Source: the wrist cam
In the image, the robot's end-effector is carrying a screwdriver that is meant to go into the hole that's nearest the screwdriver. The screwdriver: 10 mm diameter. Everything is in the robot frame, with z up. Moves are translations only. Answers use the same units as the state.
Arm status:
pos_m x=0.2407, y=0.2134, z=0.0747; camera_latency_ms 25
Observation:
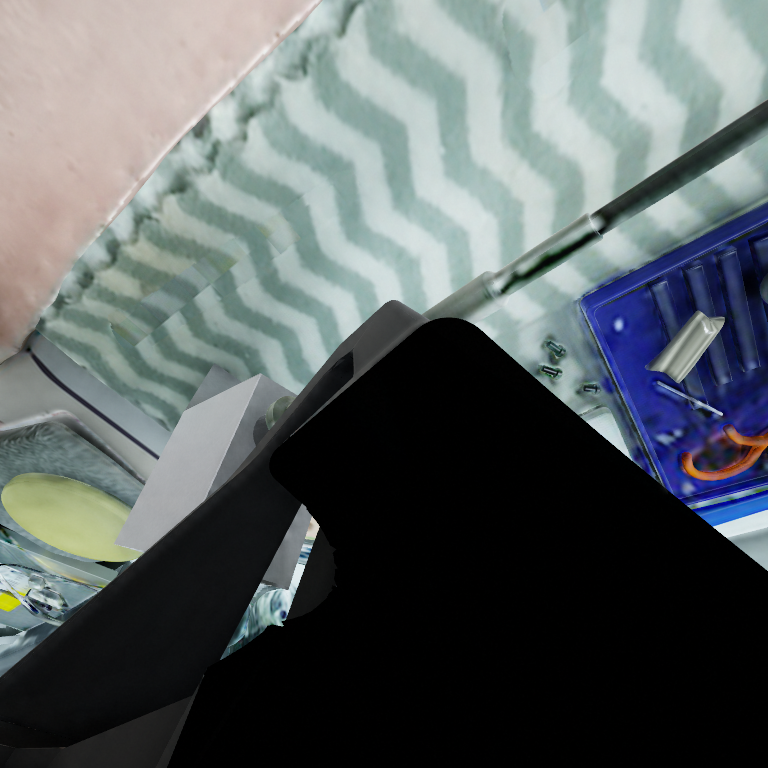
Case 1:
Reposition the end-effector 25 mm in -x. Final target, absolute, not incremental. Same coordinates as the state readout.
x=0.2157, y=0.2134, z=0.0747
